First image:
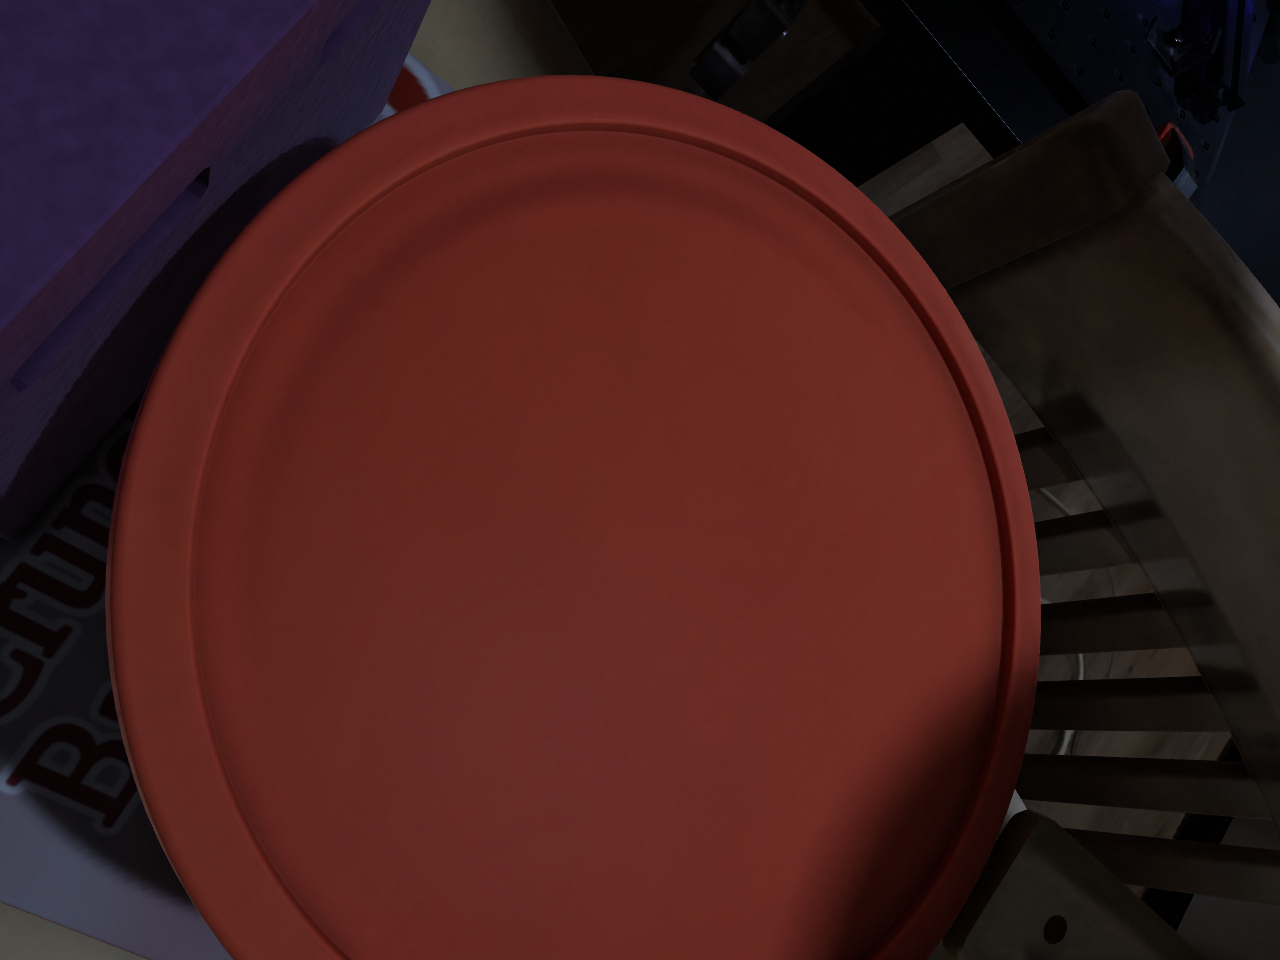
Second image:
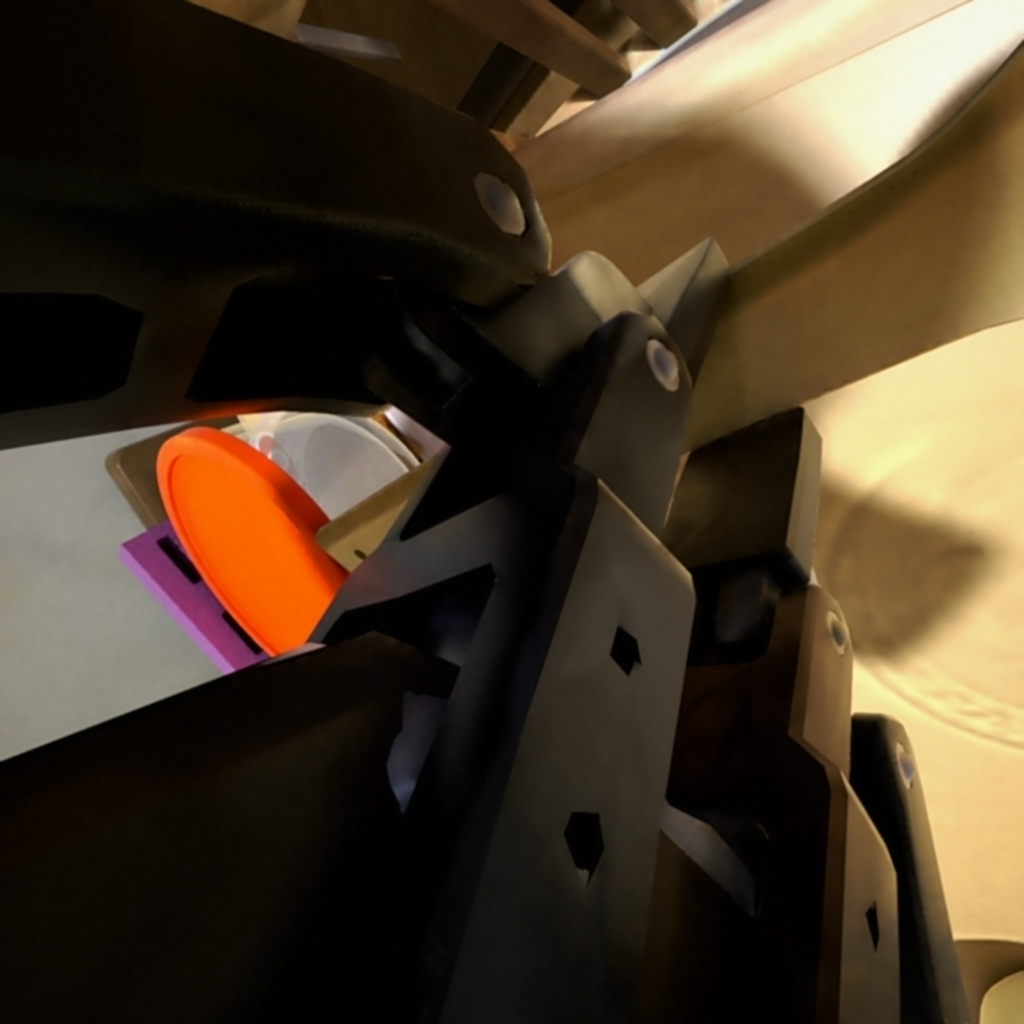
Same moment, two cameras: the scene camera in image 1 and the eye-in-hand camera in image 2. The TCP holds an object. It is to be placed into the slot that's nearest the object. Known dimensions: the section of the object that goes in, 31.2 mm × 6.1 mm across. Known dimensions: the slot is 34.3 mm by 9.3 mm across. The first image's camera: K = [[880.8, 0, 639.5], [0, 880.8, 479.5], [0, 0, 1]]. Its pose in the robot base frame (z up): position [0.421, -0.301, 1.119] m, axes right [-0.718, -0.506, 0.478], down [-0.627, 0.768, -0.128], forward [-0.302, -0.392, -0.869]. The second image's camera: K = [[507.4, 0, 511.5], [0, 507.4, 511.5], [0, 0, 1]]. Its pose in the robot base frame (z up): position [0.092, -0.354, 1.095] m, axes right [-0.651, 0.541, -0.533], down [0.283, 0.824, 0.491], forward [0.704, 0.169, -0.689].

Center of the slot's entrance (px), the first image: [117, 276]
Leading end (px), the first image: [988, 877]
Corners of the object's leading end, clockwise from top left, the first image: [1019, 803], [1041, 815], [954, 956], [934, 938]
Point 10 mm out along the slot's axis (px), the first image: [194, 329]
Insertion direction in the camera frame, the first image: [-0.75, -0.57, -0.33]
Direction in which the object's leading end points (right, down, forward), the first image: [-0.73, -0.62, -0.27]
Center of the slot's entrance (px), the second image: [244, 630]
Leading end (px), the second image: [345, 559]
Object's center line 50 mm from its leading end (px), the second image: [406, 528]
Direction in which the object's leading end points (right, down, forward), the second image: [-0.63, 0.27, 0.73]
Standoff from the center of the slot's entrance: 167.8 mm
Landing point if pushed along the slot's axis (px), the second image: [245, 631]
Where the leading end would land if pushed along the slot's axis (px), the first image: [115, 278]
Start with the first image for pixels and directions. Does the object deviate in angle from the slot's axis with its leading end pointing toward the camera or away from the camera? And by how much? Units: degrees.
Away, 2.7°
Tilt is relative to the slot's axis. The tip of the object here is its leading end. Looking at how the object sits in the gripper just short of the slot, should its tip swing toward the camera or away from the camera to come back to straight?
Its tip should swing 2.7° toward the camera.
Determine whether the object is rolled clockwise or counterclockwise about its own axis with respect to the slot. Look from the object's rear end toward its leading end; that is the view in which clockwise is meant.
Counterclockwise
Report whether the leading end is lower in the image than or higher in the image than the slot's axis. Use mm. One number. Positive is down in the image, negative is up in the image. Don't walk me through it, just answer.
0.3
